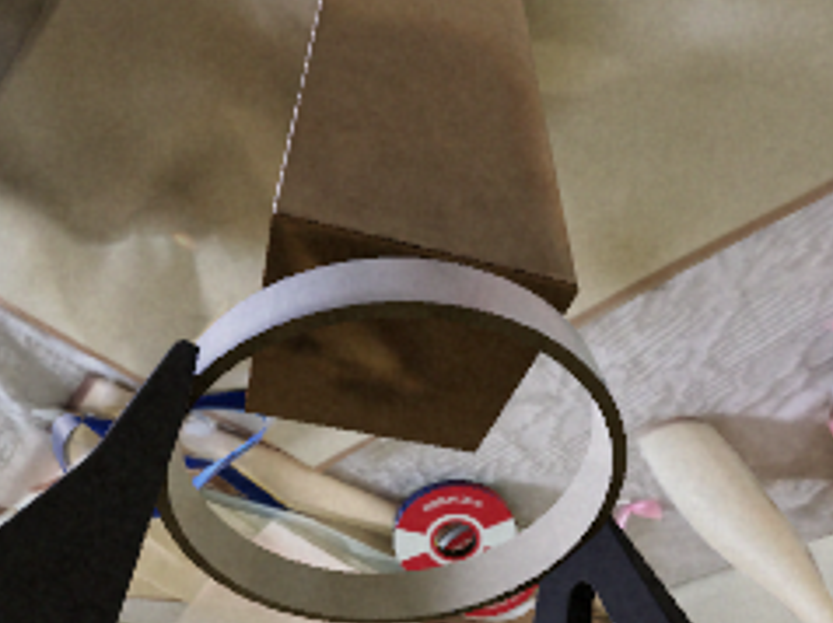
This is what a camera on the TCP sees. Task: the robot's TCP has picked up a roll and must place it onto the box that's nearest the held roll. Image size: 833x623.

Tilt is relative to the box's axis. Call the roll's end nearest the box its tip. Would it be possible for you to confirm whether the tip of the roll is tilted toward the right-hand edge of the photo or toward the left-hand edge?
It is tilted toward the left-hand edge.
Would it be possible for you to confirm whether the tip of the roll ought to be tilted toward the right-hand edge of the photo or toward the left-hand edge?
It ought to be tilted toward the right-hand edge.
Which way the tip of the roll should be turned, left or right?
It should be turned to the right.
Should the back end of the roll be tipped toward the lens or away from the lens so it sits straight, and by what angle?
Away from the lens, 11°
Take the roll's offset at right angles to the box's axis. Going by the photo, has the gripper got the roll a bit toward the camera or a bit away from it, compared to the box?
A bit toward the camera, 11 mm.
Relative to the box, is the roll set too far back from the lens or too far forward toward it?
Too far forward toward the lens, 11 mm.
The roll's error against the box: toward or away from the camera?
Toward
